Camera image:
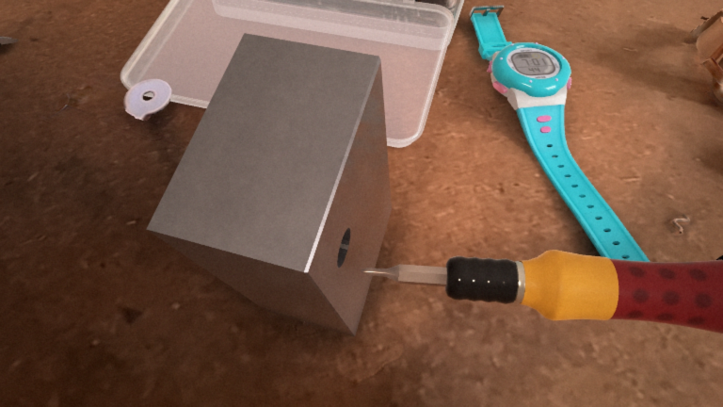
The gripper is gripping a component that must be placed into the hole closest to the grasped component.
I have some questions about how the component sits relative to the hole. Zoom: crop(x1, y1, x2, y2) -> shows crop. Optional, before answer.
crop(250, 150, 490, 390)
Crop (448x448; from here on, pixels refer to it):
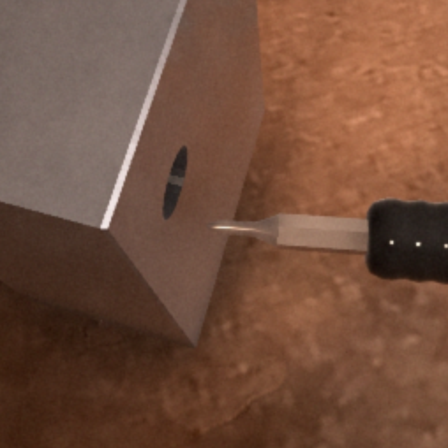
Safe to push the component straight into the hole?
No. Swing the component's back end 11° toward the bottom of the picture and 4° to the near side, pivoting on its leading end. Shift the component 4.4 mm toward the top of the picture and 1.5 mm to the far side. Then push it straight in.
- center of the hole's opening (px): (175, 182)
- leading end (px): (206, 226)
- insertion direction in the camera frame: [-0.96, -0.23, 0.19]
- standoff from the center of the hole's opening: 5.6 mm
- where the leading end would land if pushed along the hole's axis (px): (164, 214)
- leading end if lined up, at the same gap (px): (217, 193)
